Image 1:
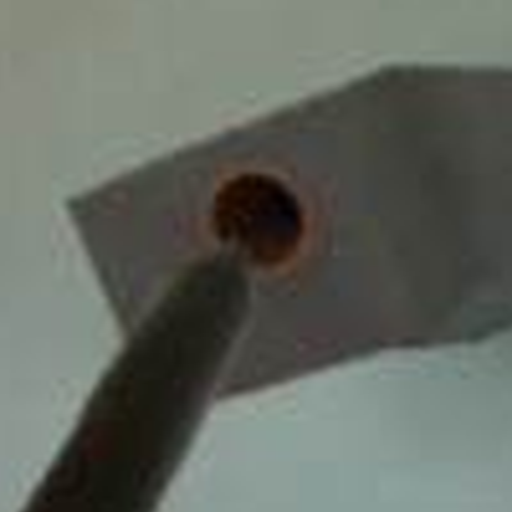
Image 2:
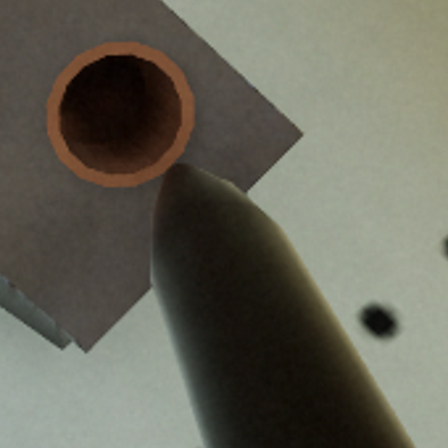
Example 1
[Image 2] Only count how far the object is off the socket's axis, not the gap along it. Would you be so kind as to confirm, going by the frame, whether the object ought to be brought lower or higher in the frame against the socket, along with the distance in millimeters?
Higher, 4 mm
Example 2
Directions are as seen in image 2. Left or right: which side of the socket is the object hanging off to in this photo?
right
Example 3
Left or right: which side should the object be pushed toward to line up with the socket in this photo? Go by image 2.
left
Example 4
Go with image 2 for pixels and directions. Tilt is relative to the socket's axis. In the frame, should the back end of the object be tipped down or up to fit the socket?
up
